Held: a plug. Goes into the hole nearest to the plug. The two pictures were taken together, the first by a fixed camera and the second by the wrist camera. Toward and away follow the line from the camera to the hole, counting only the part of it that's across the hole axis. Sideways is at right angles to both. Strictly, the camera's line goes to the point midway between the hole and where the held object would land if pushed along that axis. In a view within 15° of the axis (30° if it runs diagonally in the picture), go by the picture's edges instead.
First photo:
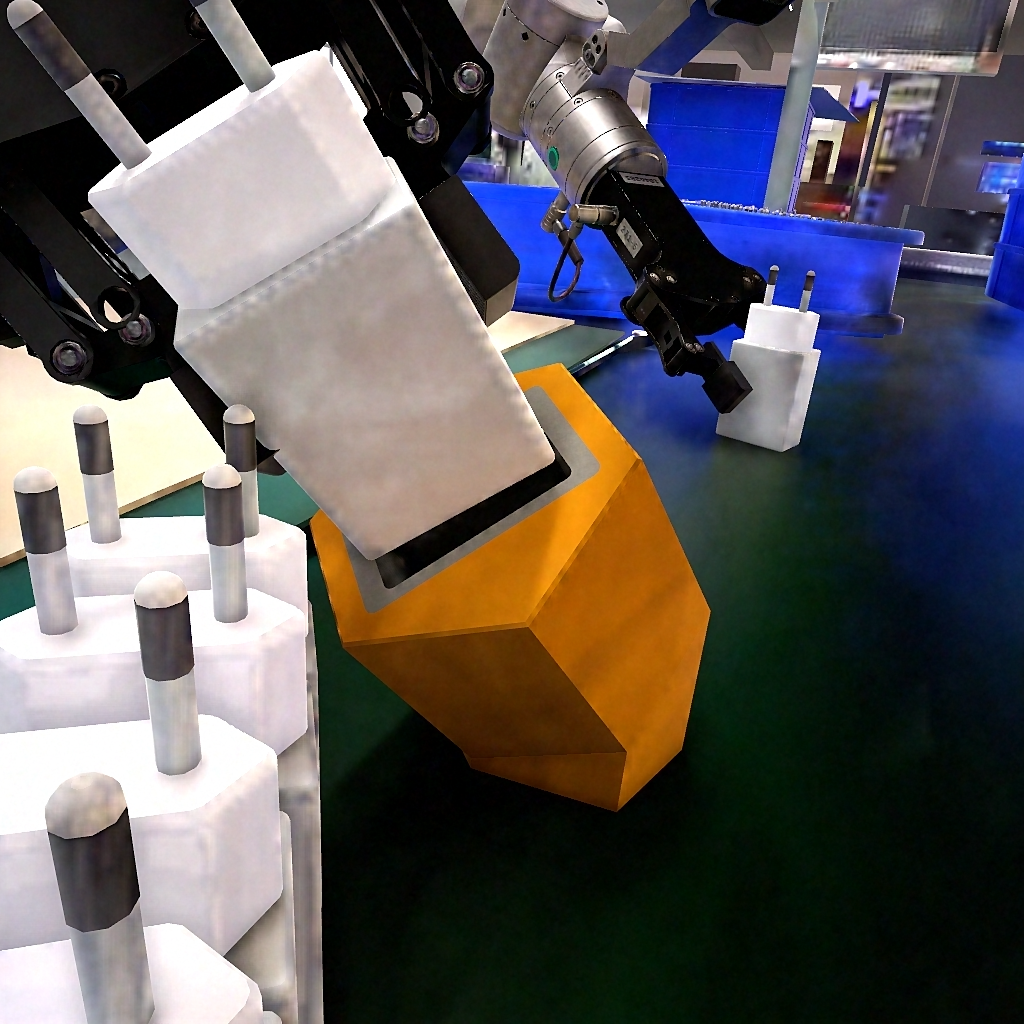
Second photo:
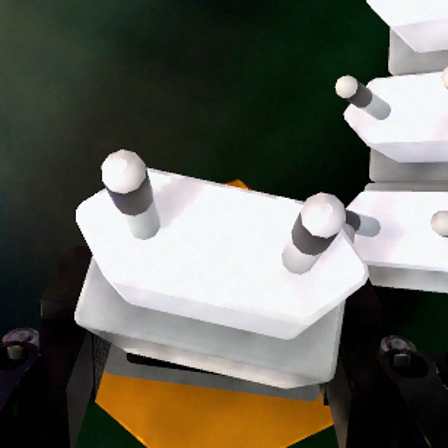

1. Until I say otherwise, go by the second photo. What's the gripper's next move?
Tilt the plug's rear end 2° up in the image, pivoting on its leading end. Roll it 5° counterclockwise, as seen from its rear end. Then slide it straight in.
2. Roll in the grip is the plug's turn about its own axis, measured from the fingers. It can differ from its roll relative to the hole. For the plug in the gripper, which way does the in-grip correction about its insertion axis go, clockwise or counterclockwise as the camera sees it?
counterclockwise
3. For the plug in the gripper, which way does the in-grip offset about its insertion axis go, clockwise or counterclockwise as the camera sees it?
clockwise
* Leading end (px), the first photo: (449, 475)
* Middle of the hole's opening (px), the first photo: (458, 492)
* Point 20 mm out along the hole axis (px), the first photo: (404, 418)
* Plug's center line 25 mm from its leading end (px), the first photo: (376, 371)
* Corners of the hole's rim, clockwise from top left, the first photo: (357, 508), (523, 402), (574, 473), (386, 592)
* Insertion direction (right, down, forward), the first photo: [0.40, 0.59, 0.70]
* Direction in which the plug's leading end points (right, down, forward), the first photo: [0.41, 0.62, 0.67]
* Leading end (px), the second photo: (217, 316)
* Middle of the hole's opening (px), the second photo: (219, 317)
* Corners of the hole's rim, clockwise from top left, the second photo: (145, 254), (307, 276), (299, 385), (124, 362)
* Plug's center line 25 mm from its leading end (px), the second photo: (218, 298)
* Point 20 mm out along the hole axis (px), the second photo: (221, 300)
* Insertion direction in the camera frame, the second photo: [-0.05, 0.42, 0.91]
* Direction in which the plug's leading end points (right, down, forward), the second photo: [-0.03, 0.38, 0.92]
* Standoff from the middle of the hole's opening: 4.2 mm
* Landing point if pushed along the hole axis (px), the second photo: (217, 319)
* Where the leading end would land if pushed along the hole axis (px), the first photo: (460, 489)
